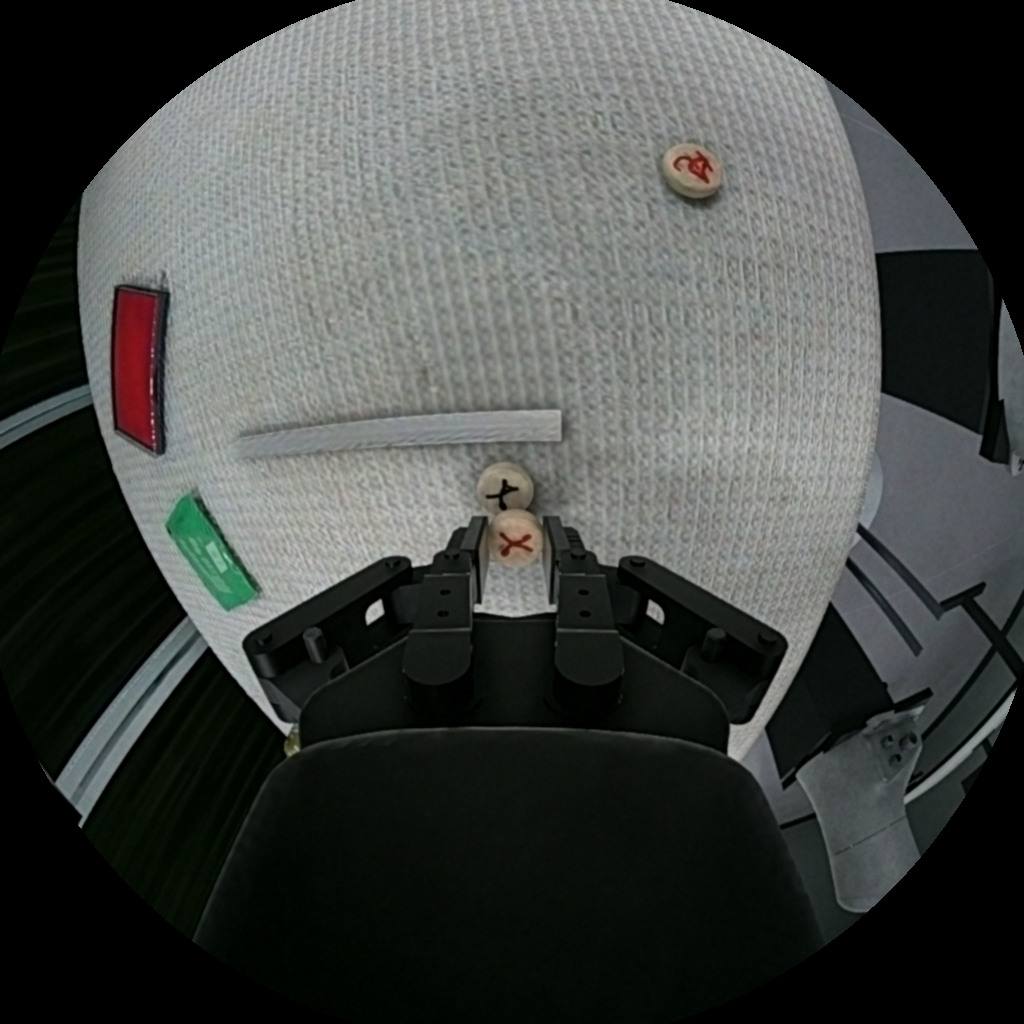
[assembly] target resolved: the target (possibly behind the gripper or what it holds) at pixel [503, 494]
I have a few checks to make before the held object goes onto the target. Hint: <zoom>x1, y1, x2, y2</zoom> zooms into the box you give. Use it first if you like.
<zoom>390, 420, 600, 630</zoom>
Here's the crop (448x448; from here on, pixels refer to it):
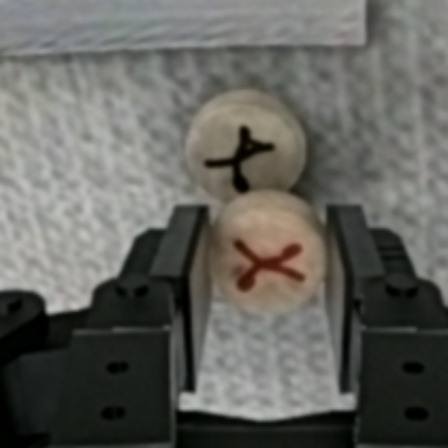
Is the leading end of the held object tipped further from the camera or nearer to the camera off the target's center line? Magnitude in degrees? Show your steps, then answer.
If it were straight, the held object would be seen about 32° from end-on
It's seen about 26° from end-on
Its back end leans 32 - 26 = 6° nearer to the camera, so its leading end points further from the camera
Answer: further, 6°
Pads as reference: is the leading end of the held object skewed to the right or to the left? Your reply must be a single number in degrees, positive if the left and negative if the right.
0
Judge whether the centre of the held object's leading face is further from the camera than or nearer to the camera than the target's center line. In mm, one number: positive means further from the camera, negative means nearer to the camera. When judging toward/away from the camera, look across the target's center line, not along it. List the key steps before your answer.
Leading end at (268, 240), target at (241, 159)
Gap along the axis ≈ 4.7 mm
Pushed straight on, it lands at (270, 228)
Its miss has a component of 58.6 px further from the camera
Scale that way ≈ 4.19 px/mm
Offset = 58.6 / 4.19 = 14.0 mm
Answer: 14.0
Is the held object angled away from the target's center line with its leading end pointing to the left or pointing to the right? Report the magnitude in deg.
left, 5°
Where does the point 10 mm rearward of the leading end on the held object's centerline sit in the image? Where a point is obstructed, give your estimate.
(267, 262)
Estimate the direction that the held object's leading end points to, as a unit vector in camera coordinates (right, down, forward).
[0.01, -0.39, 0.92]
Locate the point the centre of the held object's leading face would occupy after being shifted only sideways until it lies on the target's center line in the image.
(238, 169)
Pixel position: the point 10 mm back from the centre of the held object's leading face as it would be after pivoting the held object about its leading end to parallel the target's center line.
(262, 265)
